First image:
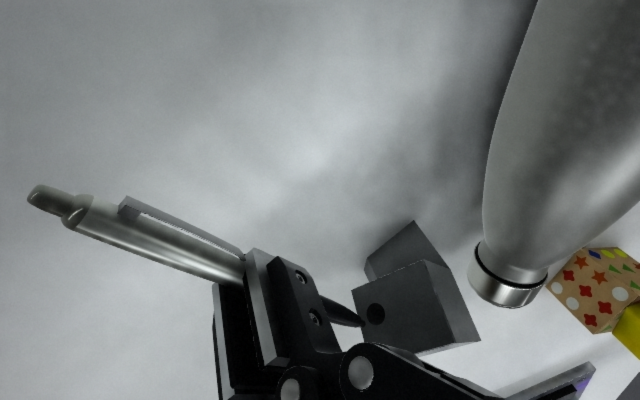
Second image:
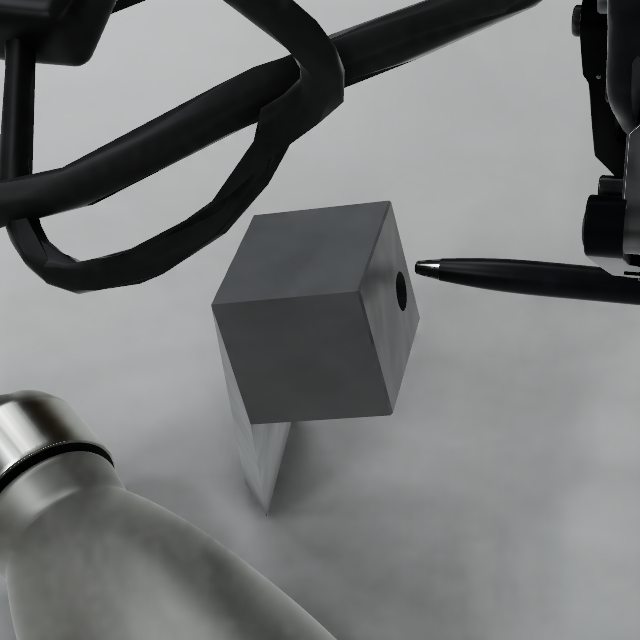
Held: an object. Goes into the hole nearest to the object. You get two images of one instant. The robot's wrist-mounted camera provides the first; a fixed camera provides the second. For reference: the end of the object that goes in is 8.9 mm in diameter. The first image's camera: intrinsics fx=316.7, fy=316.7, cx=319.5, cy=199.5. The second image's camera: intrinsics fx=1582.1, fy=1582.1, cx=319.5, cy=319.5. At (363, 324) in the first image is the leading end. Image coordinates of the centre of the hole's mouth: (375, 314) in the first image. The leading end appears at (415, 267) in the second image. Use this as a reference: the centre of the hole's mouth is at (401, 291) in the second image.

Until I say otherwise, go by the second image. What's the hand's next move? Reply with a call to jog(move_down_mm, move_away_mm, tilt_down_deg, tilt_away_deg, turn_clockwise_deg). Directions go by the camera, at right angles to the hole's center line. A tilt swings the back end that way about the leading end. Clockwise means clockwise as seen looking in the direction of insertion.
jog(5.9, -3.8, -11, 0, 0)
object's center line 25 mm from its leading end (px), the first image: (334, 312)
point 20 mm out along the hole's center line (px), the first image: (352, 312)
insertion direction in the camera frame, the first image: [0.64, 0.29, 0.71]
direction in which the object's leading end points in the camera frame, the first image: [0.59, 0.46, 0.66]
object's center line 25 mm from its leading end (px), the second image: (509, 276)
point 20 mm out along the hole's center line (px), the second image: (476, 284)
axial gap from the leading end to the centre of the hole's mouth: 3.5 mm
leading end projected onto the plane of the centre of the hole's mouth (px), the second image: (403, 268)
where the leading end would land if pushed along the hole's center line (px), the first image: (366, 324)
